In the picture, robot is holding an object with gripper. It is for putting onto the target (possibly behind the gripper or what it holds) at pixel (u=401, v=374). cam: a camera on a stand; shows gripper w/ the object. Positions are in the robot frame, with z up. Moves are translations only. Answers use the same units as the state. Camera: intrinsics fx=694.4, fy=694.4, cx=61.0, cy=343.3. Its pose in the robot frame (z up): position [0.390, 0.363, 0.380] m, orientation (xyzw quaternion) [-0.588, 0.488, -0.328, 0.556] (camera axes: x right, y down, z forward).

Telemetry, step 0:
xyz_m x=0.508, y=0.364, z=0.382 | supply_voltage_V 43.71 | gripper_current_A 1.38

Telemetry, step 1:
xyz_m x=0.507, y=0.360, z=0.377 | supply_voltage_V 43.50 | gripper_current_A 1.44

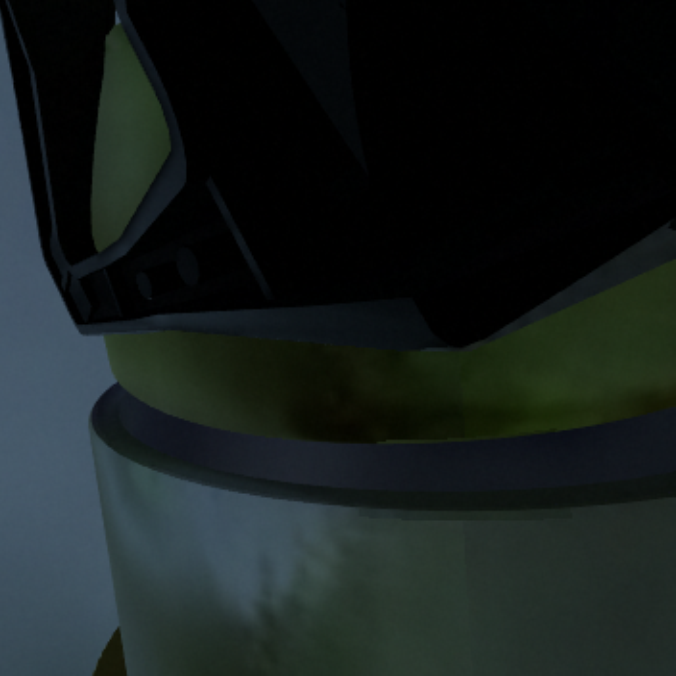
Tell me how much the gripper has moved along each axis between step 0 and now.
x=-0.001, y=-0.004, z=-0.005

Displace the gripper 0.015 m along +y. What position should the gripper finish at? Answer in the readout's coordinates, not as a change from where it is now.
x=0.507, y=0.375, z=0.377

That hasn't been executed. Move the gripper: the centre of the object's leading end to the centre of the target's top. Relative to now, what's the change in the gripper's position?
x=-0.010, y=0.001, z=-0.007
